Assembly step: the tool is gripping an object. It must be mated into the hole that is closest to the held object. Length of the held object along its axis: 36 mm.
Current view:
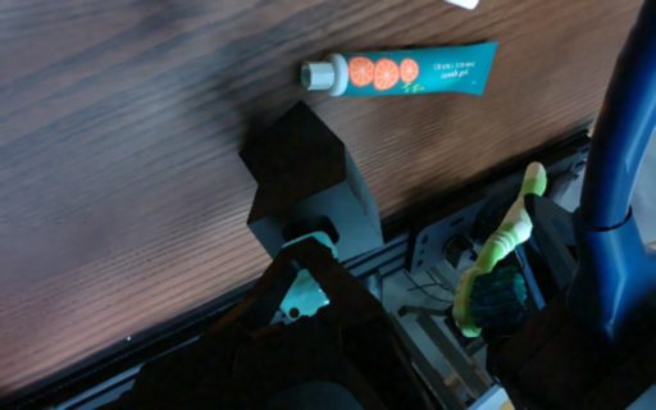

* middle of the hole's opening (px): (311, 236)
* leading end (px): (309, 247)
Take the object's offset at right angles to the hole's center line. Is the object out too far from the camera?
Yes
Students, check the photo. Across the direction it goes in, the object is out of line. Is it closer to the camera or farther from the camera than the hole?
Farther
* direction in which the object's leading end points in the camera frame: [0.00, -0.52, 0.86]
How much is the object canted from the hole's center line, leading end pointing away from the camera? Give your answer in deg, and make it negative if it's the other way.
0
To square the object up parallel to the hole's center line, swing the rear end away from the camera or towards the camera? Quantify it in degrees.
0°
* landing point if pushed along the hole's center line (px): (310, 244)
